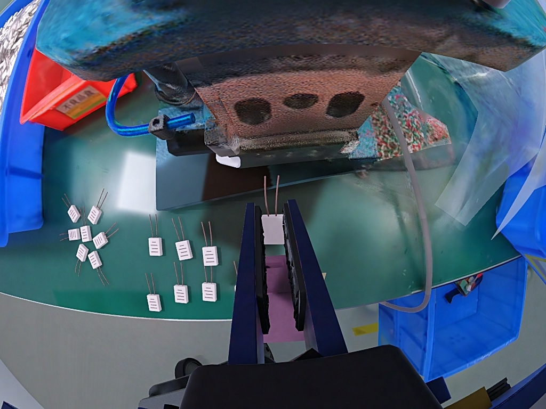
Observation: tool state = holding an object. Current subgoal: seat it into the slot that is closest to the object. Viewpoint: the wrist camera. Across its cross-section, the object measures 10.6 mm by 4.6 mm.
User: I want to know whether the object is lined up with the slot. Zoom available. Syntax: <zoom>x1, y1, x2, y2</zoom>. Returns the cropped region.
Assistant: <zoom>200, 140, 360, 300</zoom>
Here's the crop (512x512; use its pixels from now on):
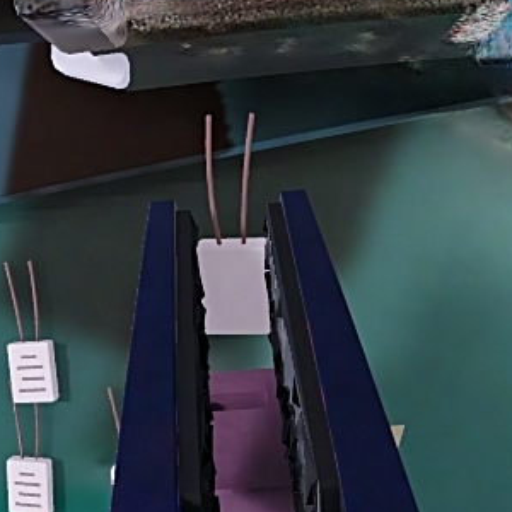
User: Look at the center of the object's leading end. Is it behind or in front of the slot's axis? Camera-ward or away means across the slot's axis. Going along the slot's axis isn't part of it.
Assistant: in front
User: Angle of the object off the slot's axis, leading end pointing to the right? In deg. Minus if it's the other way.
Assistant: -1
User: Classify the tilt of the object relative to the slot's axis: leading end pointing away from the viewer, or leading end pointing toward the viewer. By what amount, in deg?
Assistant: 1° away
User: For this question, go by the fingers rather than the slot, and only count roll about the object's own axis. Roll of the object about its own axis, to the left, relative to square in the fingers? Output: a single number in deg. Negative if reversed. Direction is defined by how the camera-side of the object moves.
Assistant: +10
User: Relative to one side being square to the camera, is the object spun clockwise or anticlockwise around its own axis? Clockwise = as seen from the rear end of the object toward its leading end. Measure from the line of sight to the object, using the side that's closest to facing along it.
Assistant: clockwise
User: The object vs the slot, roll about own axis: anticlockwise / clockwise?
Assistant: clockwise
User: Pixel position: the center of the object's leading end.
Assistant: [238, 328]
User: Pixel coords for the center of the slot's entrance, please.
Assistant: [234, 401]
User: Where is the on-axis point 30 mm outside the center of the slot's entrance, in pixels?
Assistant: [219, 239]
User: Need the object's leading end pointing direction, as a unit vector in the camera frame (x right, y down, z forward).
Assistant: [0.07, 0.93, 0.35]
